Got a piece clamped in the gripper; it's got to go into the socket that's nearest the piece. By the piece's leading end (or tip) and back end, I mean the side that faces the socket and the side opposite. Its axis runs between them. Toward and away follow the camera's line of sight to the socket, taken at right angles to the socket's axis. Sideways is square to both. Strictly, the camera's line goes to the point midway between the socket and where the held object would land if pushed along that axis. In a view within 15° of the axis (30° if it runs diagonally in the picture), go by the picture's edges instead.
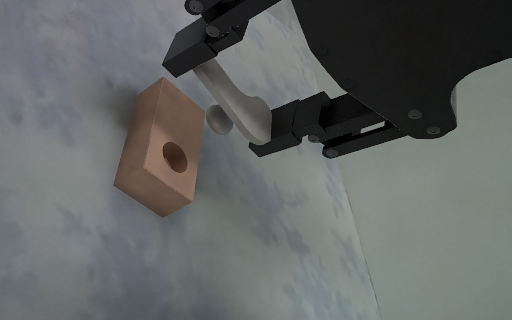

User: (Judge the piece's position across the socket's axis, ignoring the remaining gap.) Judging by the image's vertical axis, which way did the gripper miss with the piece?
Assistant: Up
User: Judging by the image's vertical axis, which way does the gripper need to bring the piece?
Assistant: Down
